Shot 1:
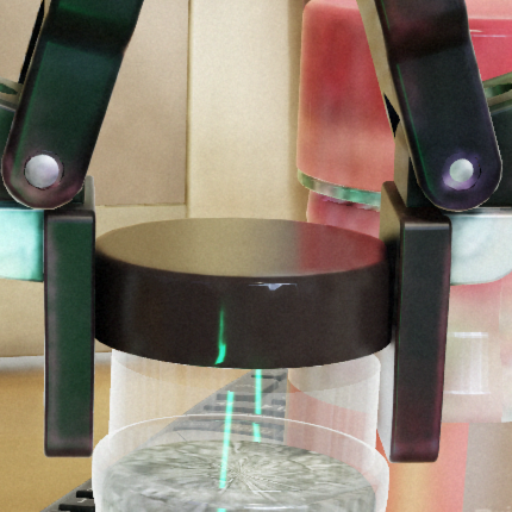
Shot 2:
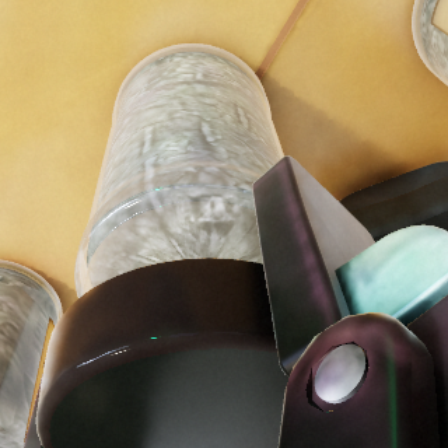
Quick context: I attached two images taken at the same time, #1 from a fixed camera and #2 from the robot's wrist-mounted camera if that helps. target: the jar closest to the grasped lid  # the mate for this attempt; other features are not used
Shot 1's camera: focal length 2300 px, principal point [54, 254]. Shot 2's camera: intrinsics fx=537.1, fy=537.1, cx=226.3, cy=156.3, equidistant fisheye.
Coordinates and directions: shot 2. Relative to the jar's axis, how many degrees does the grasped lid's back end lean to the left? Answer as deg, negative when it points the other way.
-1

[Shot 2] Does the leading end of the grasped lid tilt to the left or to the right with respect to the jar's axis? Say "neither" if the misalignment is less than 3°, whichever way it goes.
neither

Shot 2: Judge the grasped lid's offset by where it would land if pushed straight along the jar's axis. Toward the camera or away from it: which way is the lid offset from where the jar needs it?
Toward

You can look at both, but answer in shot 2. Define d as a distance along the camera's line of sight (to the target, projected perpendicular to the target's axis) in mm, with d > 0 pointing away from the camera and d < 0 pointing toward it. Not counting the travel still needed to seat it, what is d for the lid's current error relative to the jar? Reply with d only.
-2.1

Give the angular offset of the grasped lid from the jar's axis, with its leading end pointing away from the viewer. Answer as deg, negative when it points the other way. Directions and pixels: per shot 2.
1
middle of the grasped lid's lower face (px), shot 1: [240, 330]
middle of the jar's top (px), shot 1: [240, 451]
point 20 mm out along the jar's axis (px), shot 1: [247, 321]
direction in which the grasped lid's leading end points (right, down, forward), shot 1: [-0.01, 0.98, 0.21]
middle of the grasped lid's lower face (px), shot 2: [201, 372]
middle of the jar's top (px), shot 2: [199, 293]
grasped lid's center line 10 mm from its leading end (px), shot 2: [206, 429]
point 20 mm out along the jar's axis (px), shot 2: [205, 386]
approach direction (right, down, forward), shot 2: [-0.08, -0.49, 0.87]
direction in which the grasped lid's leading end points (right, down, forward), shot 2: [-0.09, -0.48, 0.87]
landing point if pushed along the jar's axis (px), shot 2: [196, 285]
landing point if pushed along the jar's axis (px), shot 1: [234, 454]

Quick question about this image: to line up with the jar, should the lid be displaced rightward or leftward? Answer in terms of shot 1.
It should be displaced rightward.
